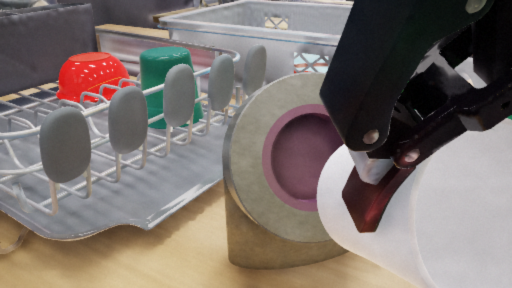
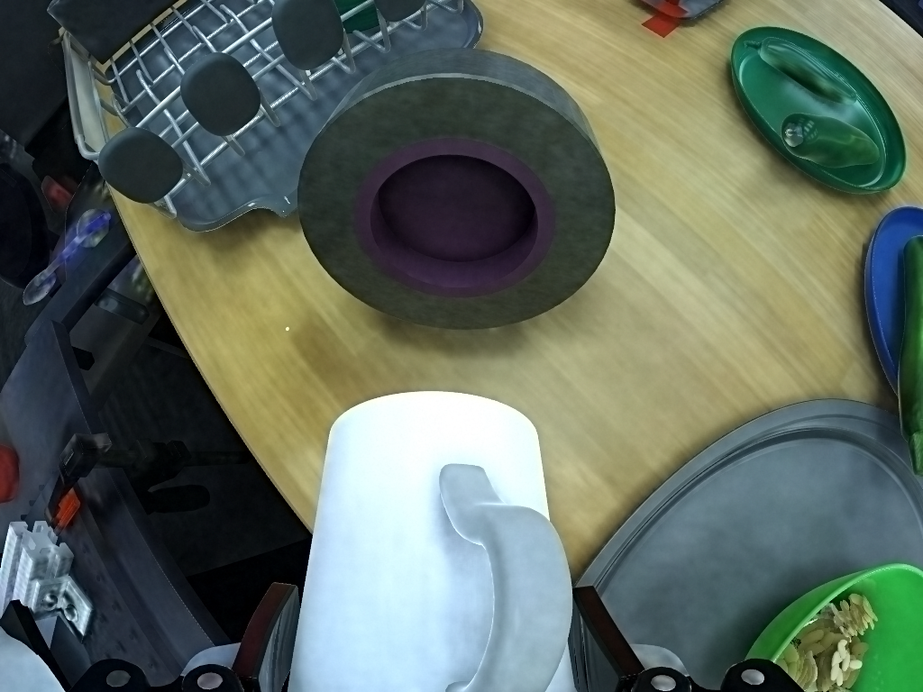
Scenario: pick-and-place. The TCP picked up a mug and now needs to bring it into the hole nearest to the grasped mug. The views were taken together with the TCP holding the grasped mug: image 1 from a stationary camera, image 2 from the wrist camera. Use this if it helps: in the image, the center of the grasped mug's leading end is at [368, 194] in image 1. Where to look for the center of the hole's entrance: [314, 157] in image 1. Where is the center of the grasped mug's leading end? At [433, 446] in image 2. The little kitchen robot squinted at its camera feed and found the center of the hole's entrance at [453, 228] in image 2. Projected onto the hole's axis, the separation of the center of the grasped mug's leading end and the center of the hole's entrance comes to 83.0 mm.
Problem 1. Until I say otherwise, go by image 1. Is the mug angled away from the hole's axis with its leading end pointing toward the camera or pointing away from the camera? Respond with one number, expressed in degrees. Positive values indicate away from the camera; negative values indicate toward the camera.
-5
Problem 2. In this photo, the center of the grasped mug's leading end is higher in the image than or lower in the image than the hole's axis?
lower
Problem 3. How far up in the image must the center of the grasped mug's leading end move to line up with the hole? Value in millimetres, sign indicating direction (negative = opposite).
+17
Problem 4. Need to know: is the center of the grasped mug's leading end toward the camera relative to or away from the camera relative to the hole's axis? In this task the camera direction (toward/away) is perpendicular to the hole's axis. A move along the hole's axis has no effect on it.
away
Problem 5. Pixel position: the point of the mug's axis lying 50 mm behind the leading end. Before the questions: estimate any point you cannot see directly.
[432, 205]
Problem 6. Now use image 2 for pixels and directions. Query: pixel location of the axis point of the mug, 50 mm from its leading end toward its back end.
[433, 611]
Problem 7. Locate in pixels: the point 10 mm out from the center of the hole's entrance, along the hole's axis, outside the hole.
[451, 244]
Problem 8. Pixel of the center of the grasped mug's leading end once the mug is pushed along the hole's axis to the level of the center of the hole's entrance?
[453, 261]
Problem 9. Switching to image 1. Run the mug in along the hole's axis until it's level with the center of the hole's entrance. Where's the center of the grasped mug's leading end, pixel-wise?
[314, 181]
